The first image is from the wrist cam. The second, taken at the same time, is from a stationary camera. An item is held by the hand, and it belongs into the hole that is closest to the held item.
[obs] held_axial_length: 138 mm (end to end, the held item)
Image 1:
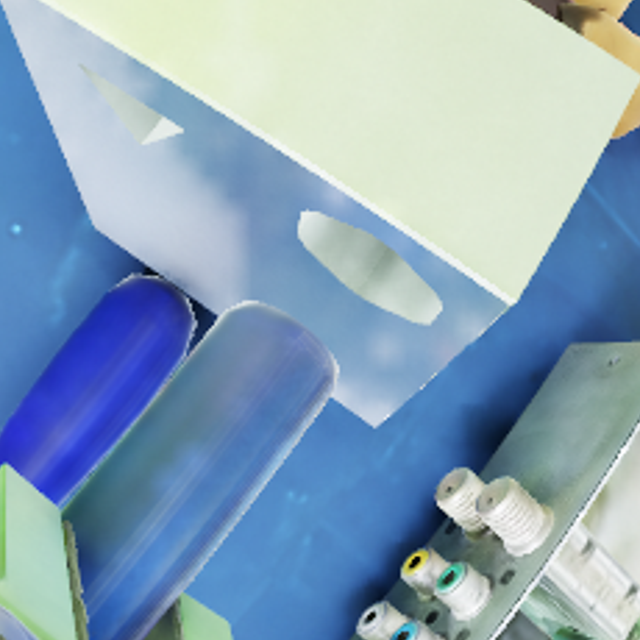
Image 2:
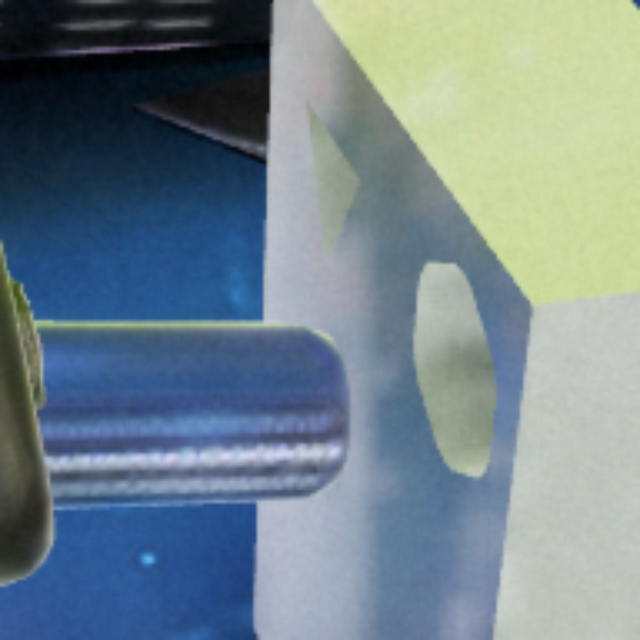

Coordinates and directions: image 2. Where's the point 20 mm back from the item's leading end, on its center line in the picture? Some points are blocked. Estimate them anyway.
(104, 414)

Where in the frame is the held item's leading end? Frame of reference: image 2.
(331, 410)

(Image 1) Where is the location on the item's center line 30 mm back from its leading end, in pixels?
(126, 548)

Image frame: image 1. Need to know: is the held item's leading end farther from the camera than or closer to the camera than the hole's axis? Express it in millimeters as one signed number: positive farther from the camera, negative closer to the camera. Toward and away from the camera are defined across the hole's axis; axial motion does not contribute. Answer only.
5

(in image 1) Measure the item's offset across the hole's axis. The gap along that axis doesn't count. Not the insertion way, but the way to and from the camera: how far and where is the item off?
5 mm too far from the camera

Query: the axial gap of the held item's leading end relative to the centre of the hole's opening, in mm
10 mm

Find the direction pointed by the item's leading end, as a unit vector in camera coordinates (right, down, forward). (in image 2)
[0.87, -0.07, 0.48]

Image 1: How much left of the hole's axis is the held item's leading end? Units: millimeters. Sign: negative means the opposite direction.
2

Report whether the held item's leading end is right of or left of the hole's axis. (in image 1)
left

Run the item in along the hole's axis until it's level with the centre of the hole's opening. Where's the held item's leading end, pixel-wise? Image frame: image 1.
(341, 267)

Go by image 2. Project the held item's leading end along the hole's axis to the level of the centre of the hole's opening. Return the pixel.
(437, 395)

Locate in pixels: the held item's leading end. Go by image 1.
(292, 335)

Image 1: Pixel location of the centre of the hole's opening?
(367, 269)

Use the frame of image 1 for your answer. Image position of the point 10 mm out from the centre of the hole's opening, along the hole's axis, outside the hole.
(316, 341)

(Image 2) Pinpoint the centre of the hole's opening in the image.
(453, 369)

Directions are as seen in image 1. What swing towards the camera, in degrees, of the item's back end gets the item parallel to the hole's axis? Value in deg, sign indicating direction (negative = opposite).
-8

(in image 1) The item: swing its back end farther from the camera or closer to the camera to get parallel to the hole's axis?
farther

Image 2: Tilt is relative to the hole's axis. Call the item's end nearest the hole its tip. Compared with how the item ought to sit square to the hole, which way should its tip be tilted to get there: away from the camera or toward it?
Toward it

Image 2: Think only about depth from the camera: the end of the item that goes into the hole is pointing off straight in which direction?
Away from the camera
